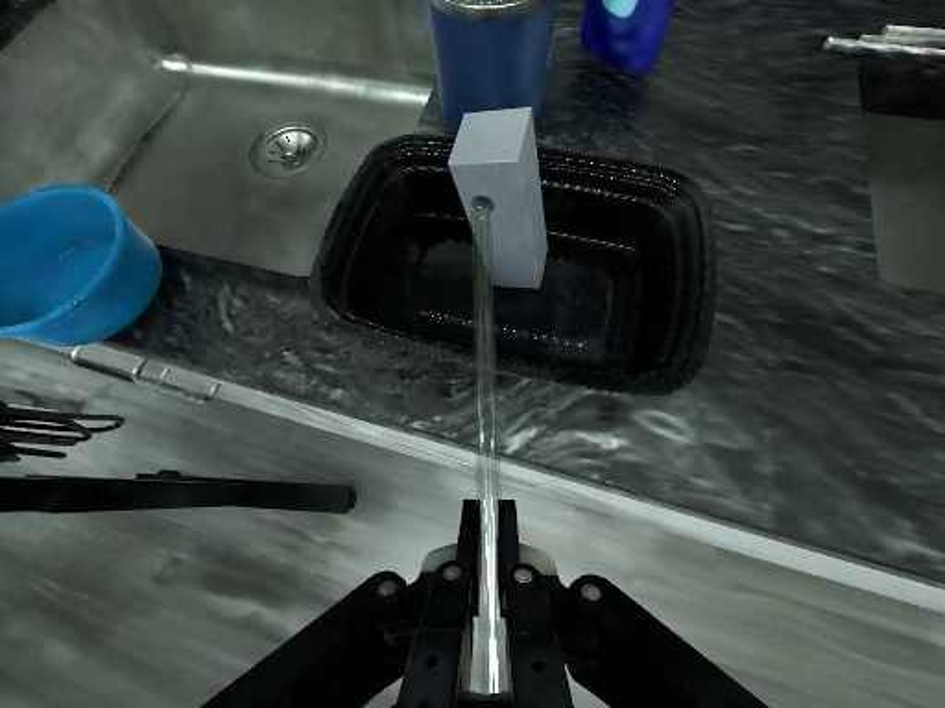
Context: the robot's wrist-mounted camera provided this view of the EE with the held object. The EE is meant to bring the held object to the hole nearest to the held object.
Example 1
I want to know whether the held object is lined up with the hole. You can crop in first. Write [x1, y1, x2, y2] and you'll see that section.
[400, 130, 590, 320]
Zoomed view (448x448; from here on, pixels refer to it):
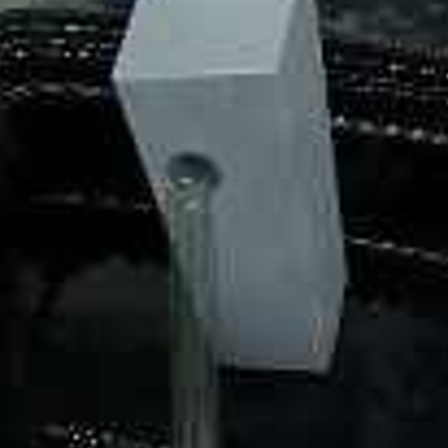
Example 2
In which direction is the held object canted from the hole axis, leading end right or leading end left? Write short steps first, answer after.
Leading end at (189, 190)
50 mm back along its center line: (195, 397)
If it were straight, that would be at (135, 385)
The difference has a component of 61.0 px right
At about 4.91 px/mm, that's 61.0 / 4.91 = 12.4 mm
Its rear end leans asin(12.4 / 50) = 14° that way, so its leading end points left
Final answer: Left
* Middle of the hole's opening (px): (193, 174)
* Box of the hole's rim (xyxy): [166, 153, 221, 195]
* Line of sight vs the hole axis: 49°
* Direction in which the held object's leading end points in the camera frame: [-0.02, -0.96, 0.29]
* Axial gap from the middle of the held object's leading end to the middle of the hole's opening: 3.8 mm
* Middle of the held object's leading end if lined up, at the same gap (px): (190, 188)
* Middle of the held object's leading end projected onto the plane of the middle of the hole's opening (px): (193, 177)
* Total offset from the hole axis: 0.8 mm
